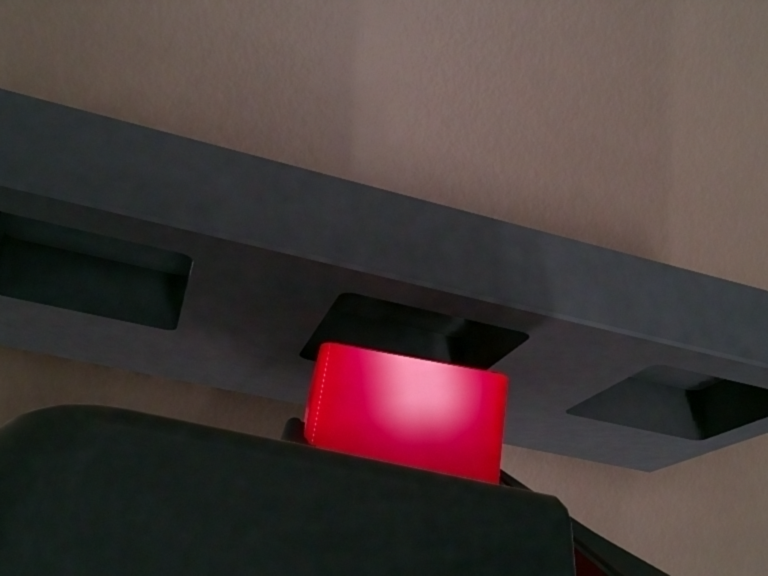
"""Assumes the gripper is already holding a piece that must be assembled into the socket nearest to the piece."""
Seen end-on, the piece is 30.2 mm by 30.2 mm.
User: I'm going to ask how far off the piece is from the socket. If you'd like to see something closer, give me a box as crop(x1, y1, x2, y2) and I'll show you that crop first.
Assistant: crop(240, 170, 620, 550)
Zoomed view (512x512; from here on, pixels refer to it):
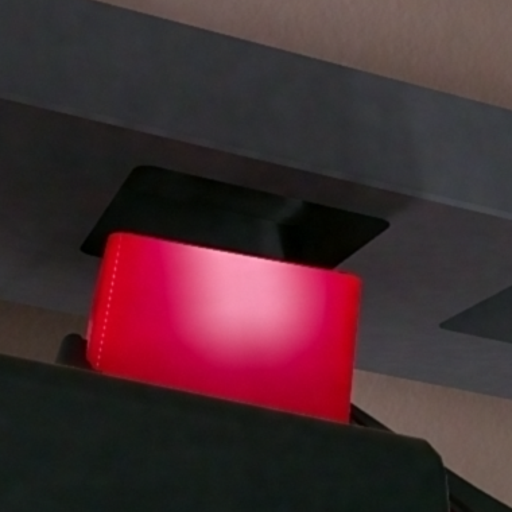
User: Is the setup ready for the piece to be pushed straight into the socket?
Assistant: Not yet. Swing the piece's rear end 2° to the right and 3° nearer to the camera, pivoting on its leading end. Twist it 9° clockwise, as seen from its rear end. Then guide it straight in.
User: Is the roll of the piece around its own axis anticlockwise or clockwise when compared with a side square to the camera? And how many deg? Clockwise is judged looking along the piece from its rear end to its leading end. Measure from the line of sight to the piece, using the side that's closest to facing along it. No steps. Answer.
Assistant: clockwise, 7°
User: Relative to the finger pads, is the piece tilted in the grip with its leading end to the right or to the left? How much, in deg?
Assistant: 0°
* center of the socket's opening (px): (225, 238)
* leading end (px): (217, 287)
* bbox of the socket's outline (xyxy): [76, 162, 396, 297]
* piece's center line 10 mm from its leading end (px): (206, 363)
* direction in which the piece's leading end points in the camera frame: [0.14, -0.91, 0.39]
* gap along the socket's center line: 6.8 mm
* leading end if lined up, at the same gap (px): (220, 287)
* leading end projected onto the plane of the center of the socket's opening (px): (222, 238)
